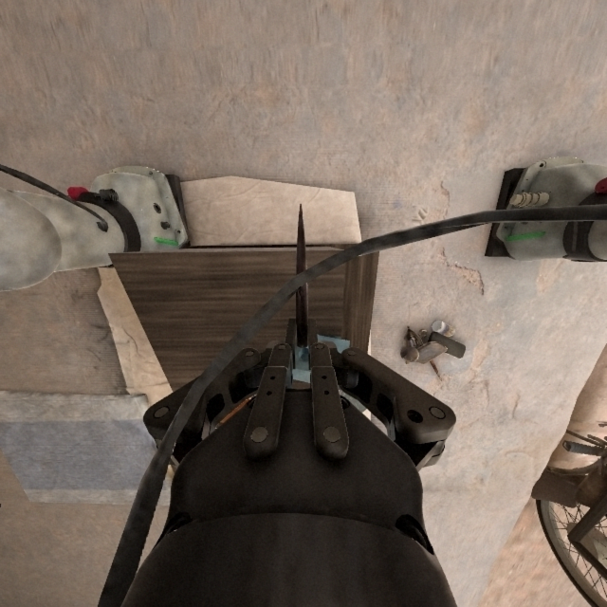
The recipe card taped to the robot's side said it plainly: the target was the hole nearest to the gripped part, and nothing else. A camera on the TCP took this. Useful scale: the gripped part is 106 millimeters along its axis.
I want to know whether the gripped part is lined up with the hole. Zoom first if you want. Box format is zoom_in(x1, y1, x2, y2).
zoom_in(220, 290, 330, 400)
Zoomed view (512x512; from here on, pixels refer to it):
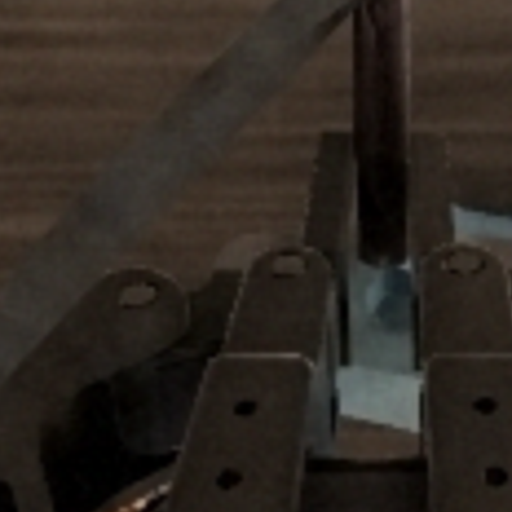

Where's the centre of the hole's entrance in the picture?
(403, 297)

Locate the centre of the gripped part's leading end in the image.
(383, 250)

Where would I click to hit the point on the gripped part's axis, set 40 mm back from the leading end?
(381, 54)

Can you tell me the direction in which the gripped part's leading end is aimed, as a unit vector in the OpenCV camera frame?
[0.01, 0.88, 0.47]

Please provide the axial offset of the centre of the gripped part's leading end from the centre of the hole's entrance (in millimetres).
26.9 mm

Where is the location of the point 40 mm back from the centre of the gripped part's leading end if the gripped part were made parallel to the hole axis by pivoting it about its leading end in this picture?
(379, 107)

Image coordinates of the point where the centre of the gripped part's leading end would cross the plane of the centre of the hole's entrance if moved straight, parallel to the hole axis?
(385, 320)

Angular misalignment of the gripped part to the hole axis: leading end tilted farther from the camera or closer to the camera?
Closer

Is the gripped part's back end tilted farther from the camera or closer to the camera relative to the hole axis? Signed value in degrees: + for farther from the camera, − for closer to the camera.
19

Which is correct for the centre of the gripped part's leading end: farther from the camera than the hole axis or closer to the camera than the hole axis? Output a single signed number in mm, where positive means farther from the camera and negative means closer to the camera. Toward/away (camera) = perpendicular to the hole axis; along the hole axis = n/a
-5.1

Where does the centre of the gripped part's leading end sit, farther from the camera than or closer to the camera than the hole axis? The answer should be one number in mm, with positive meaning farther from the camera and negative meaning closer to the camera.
-5.1

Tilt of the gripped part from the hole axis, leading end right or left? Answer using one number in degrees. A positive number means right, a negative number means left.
-1
